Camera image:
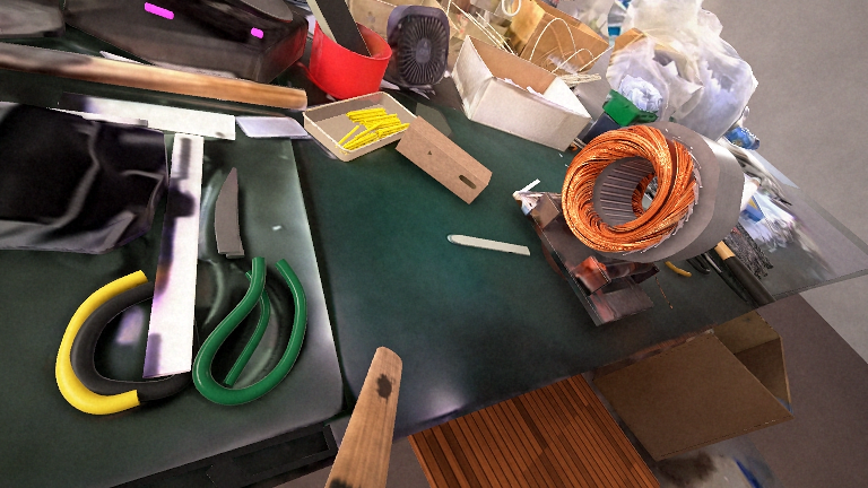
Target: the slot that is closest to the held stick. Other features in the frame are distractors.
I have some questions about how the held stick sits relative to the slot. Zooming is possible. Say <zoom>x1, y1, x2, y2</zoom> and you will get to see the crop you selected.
<zoom>170, 48, 610, 488</zoom>
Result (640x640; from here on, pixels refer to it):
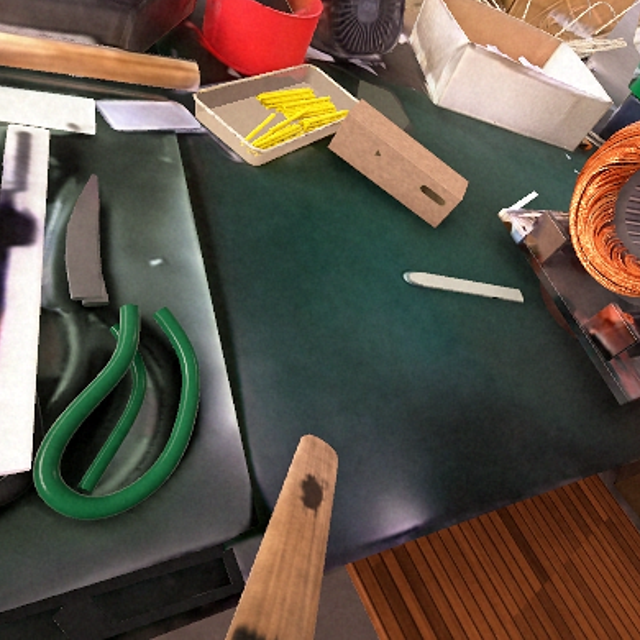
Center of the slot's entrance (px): (432, 195)
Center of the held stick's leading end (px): (321, 441)
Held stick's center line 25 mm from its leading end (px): (313, 473)
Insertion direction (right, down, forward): [0.31, -0.62, 0.72]
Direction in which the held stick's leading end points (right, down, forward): [0.03, -0.28, 0.96]
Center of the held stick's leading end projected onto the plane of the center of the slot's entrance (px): (431, 207)
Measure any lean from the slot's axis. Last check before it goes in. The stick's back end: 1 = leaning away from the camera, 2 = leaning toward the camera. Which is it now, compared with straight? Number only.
2
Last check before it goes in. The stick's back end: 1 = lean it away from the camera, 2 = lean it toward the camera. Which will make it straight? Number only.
1
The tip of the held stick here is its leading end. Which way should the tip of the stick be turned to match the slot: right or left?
Right
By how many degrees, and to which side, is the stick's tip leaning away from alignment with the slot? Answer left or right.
6 degrees, left
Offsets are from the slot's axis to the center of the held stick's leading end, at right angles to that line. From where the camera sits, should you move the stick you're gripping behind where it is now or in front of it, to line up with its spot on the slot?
In front
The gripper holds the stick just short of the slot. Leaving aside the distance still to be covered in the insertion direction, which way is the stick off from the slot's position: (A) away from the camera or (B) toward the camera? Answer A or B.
A
